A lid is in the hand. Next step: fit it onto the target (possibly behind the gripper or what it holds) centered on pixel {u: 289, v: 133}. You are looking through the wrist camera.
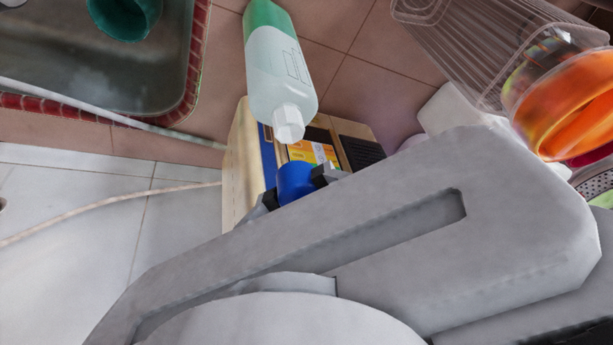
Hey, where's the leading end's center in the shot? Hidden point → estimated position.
x=296, y=175
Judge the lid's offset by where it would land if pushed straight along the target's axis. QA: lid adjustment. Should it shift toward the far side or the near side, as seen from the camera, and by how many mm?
Near side, 13 mm
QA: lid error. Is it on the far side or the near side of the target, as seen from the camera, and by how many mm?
Far side, 13 mm
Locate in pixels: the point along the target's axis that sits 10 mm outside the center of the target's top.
x=291, y=142
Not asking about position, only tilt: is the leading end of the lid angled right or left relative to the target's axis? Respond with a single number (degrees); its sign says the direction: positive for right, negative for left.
+1
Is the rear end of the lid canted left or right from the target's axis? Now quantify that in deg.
1° left
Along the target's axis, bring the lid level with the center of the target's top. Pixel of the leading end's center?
x=290, y=145
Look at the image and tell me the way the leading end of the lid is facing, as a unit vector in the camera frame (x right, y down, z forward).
[-0.14, -0.66, 0.74]
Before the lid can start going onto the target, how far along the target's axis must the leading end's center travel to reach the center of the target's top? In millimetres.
30 mm
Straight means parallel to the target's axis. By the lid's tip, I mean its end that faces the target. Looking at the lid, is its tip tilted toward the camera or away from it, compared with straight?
away
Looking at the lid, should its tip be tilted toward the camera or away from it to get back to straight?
toward
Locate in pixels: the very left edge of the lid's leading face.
x=276, y=179
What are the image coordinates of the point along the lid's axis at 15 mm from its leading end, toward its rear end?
x=298, y=190
